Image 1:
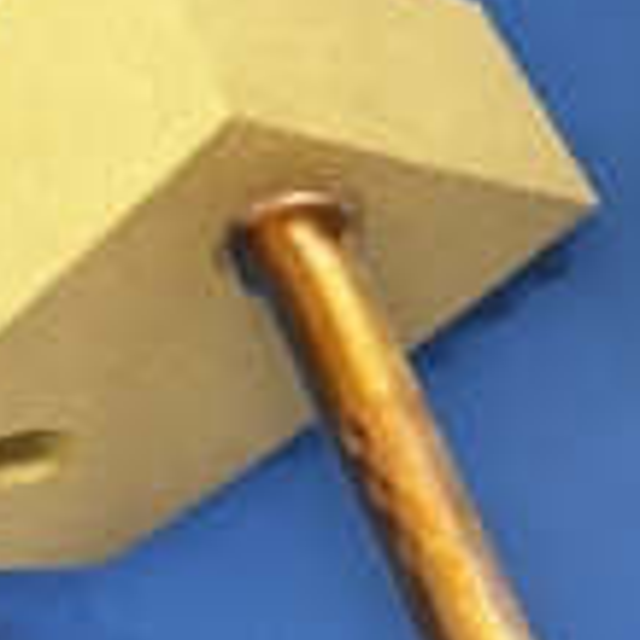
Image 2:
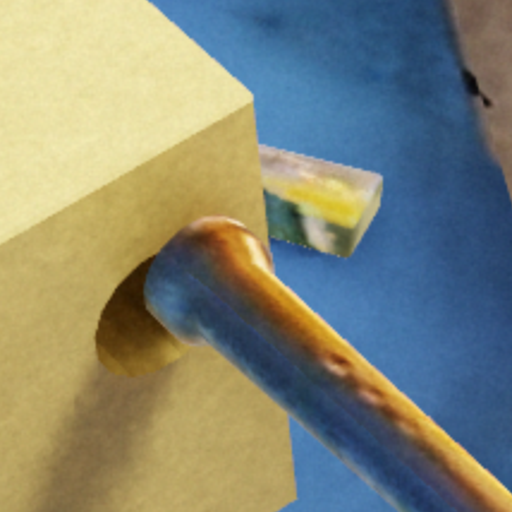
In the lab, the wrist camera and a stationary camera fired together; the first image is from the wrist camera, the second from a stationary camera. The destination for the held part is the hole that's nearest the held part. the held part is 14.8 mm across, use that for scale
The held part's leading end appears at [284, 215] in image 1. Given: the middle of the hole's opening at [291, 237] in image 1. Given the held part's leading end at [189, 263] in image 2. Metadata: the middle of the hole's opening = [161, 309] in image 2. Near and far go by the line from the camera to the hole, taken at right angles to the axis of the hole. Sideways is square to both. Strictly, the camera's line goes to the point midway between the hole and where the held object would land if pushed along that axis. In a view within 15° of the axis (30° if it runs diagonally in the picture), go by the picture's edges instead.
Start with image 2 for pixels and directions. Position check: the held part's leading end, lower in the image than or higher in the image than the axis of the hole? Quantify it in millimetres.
Higher, 6.2 mm
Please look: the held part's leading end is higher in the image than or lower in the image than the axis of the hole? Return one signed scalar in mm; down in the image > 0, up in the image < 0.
-6.2
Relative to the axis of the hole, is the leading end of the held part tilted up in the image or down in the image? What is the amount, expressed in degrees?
Down, 1°
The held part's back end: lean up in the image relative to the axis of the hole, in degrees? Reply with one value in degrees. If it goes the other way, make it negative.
1
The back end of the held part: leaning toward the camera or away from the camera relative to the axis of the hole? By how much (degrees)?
Toward, 2°
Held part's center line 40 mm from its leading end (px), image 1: [429, 540]
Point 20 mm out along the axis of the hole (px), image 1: [359, 386]
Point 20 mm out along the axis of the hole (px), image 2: [262, 407]
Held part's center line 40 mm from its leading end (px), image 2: [401, 453]
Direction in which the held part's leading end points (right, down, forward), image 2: [-0.63, -0.50, 0.59]
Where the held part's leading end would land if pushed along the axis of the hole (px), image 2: [186, 260]
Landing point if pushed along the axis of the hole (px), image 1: [282, 210]
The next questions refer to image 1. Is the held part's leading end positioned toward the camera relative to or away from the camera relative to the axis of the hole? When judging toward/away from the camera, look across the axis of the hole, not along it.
Toward
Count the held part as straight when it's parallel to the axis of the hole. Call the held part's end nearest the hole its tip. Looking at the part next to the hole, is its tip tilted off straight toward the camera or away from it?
Its tip is tilted off away from the camera.
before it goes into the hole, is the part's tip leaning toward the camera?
no
